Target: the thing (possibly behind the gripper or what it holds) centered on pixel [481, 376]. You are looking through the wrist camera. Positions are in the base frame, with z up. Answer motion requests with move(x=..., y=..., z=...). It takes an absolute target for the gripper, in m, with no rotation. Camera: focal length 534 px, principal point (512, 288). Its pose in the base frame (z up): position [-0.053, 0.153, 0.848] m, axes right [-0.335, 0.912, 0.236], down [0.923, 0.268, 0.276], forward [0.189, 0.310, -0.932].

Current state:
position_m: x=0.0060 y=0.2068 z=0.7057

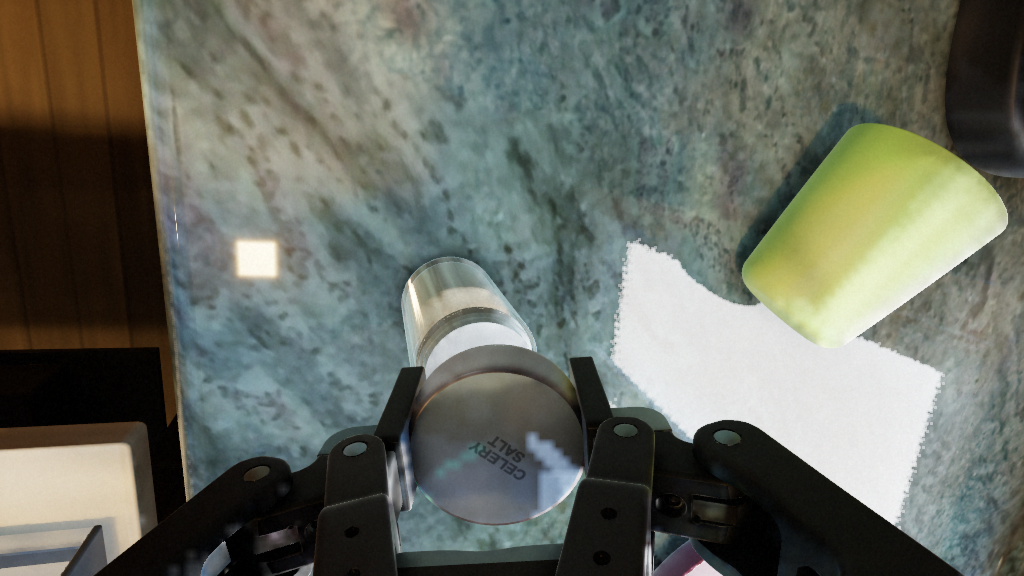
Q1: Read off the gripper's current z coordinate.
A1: 0.7057
